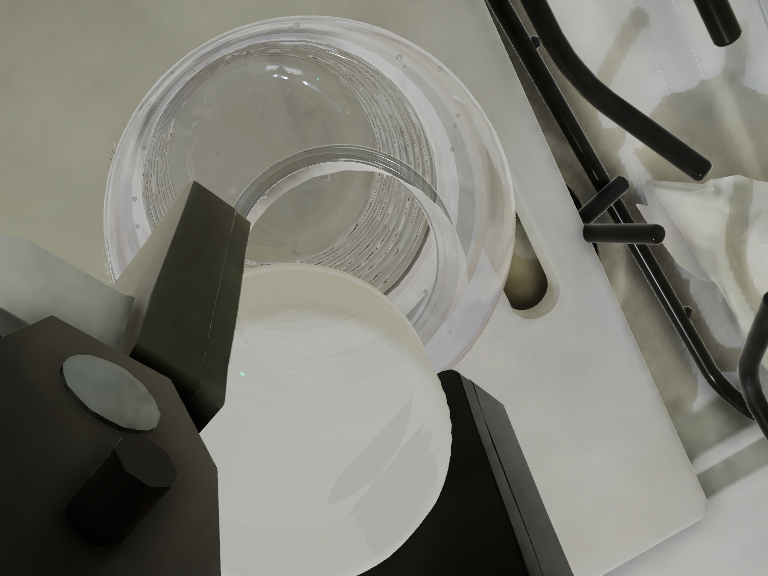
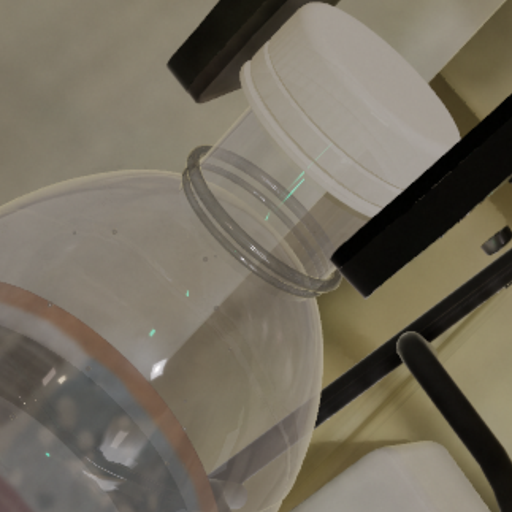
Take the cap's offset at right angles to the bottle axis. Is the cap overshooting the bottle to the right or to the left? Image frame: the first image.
left
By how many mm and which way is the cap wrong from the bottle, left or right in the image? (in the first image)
6.9 mm left
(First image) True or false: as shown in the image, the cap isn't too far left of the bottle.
False
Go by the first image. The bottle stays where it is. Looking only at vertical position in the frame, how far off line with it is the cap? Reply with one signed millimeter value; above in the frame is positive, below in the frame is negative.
-10.0 mm
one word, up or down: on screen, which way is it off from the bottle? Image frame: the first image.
down
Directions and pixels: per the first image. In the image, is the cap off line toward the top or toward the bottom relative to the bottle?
Toward the bottom
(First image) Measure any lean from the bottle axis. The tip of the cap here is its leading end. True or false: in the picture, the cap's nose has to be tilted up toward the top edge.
False
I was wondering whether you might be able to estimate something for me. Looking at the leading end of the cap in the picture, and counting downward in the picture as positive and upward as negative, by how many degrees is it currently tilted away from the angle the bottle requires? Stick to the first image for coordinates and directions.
-3°
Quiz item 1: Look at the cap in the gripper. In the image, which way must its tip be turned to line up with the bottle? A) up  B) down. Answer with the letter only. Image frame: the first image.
B
